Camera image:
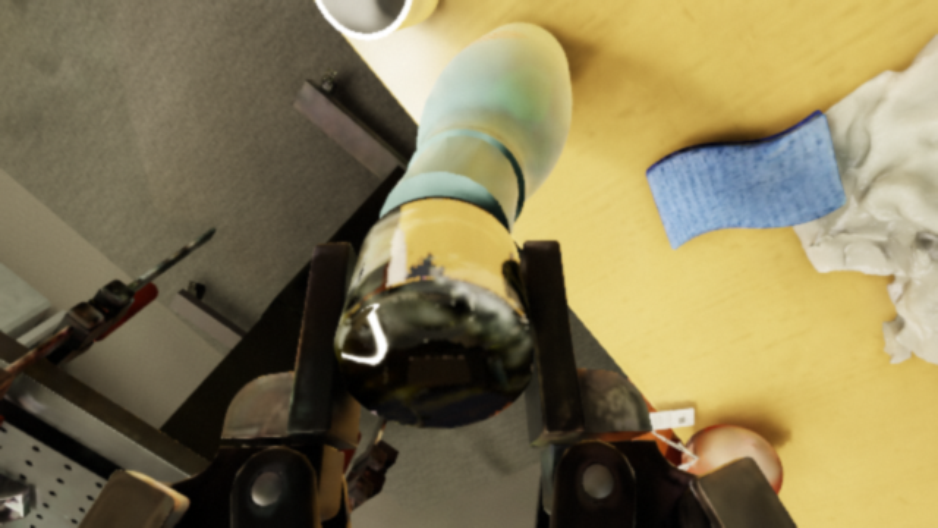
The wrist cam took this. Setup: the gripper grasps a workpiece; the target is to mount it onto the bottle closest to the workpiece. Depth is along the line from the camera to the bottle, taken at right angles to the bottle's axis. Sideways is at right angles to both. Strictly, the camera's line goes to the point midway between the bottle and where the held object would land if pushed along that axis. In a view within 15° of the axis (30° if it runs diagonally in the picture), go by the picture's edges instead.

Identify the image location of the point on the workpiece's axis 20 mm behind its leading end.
(439, 319)
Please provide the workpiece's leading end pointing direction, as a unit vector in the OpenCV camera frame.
[-0.05, -0.56, 0.83]
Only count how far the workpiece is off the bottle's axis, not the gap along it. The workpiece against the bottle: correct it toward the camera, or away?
toward the camera
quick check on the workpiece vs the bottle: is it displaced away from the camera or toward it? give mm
away from the camera, 5 mm
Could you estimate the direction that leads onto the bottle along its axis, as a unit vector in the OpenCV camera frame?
[0.16, -0.49, 0.86]
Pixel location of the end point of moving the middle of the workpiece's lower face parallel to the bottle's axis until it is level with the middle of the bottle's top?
(443, 256)
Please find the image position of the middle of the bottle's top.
(443, 236)
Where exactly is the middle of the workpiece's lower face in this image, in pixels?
(439, 264)
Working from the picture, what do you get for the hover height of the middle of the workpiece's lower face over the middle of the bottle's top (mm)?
4 mm
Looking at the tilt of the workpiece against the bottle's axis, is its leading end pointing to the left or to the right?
left
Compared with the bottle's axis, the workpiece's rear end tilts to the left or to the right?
right
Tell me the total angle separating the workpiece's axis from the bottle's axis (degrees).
12.8°
